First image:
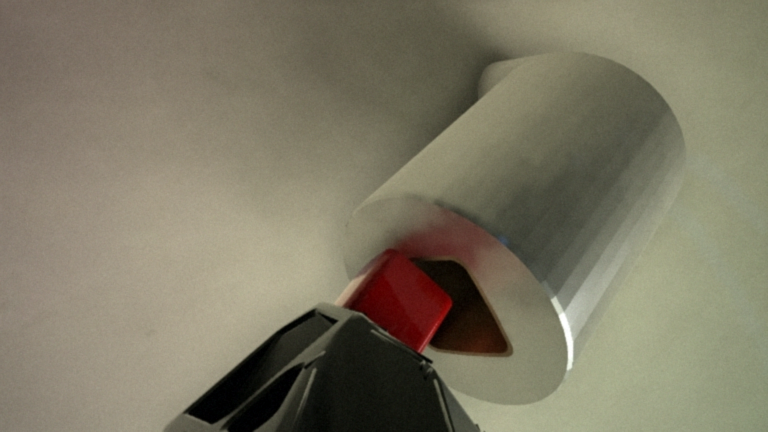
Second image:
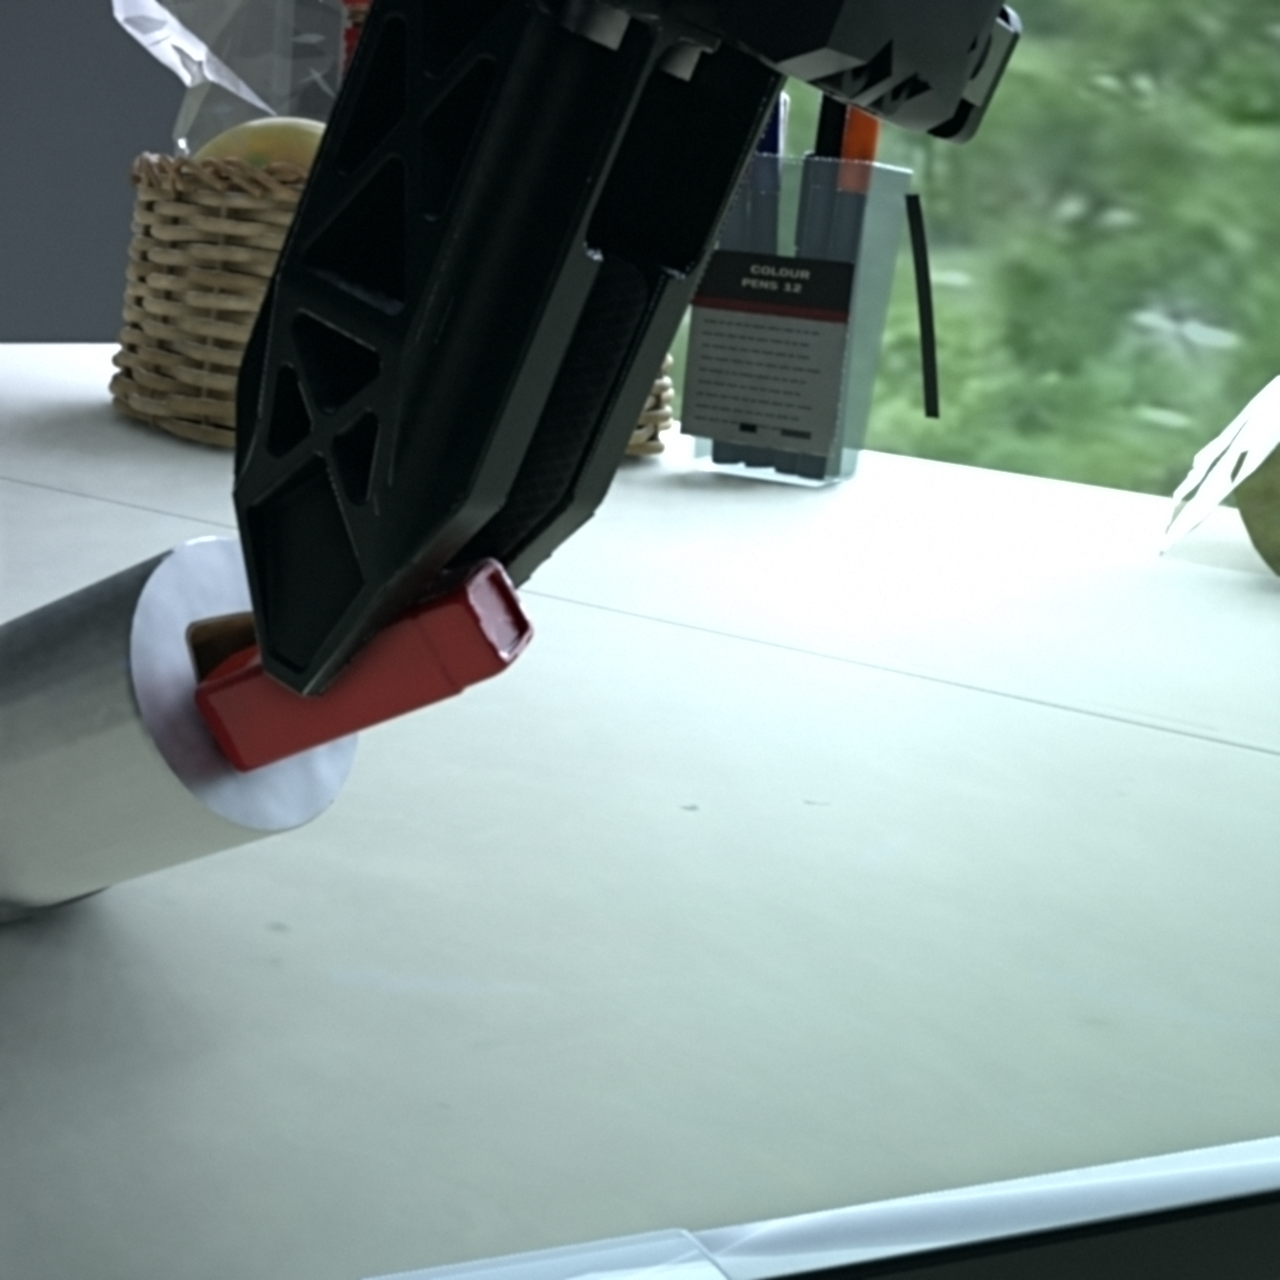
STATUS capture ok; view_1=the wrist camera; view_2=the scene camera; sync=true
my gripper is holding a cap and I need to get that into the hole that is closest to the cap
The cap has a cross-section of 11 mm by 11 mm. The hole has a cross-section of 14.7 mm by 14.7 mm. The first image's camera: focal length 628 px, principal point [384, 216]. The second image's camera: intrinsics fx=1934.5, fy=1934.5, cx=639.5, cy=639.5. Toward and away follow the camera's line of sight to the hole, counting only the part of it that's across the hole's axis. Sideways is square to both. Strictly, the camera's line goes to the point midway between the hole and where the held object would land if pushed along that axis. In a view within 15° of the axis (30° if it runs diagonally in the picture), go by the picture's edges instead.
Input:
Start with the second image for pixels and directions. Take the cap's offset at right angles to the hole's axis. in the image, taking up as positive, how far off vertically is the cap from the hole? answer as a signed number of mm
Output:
-2.7 mm
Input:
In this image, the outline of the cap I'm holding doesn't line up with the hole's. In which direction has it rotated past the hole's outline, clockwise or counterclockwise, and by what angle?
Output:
Counterclockwise, 21°.
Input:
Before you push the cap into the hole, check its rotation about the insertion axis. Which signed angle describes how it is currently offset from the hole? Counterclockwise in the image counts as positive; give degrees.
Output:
+21°
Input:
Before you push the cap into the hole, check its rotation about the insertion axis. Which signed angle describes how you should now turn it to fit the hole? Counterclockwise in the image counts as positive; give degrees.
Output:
-21°
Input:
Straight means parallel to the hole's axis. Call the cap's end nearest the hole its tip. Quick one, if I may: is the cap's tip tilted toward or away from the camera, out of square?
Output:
Toward
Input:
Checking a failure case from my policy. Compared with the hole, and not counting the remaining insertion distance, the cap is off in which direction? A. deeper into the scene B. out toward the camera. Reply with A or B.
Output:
B
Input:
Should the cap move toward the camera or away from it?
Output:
away
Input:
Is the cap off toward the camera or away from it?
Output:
toward
